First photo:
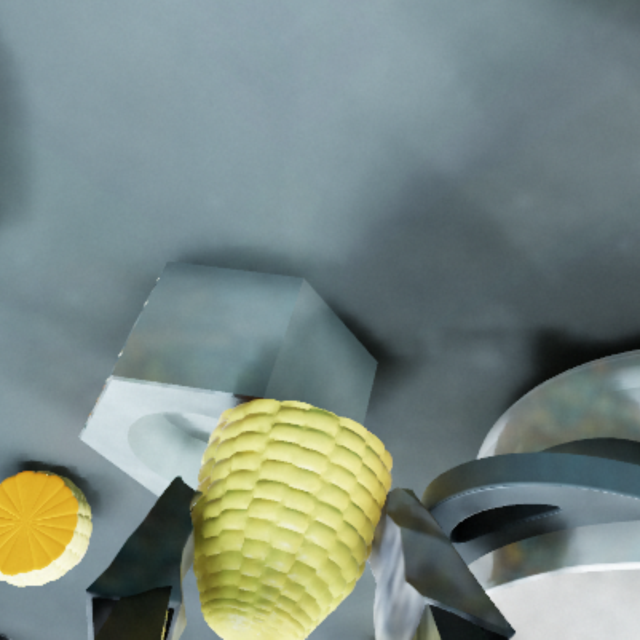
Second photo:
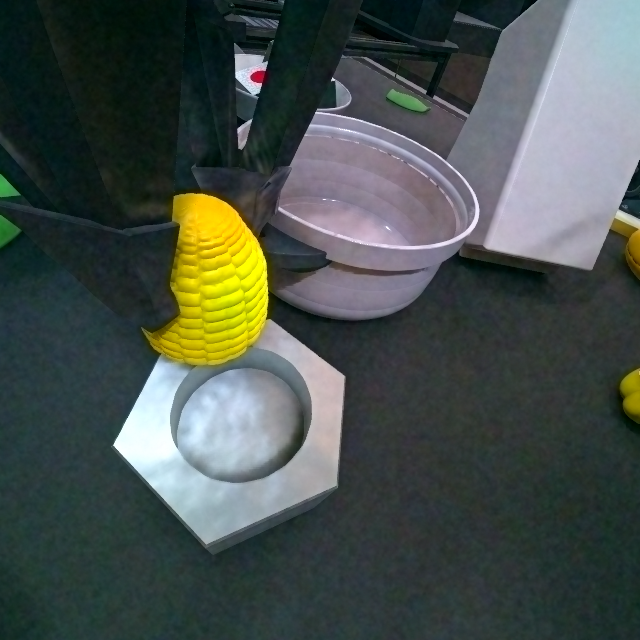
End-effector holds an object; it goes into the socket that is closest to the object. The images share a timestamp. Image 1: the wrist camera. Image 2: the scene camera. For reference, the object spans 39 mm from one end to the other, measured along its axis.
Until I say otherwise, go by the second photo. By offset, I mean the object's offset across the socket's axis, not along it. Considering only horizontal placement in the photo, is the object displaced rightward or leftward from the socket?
It's displaced leftward.
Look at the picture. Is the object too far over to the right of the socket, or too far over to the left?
left
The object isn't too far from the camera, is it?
Yes, it is.
